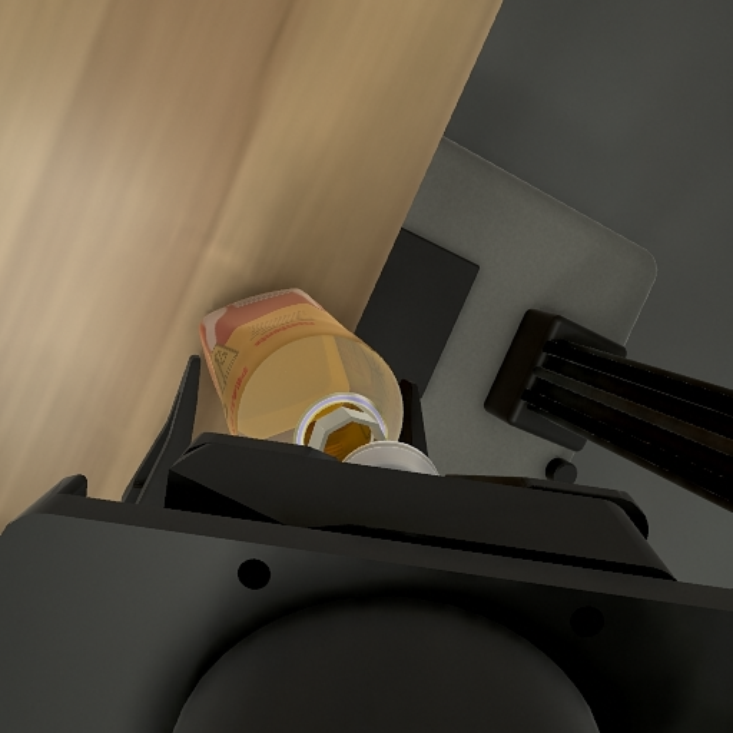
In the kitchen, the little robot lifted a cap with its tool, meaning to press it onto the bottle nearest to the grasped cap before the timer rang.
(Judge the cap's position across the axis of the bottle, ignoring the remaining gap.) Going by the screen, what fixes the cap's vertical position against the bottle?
Bring it higher
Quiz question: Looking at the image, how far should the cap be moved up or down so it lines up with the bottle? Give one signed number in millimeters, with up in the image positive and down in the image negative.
+1 mm
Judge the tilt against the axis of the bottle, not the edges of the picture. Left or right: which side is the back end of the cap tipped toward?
Left
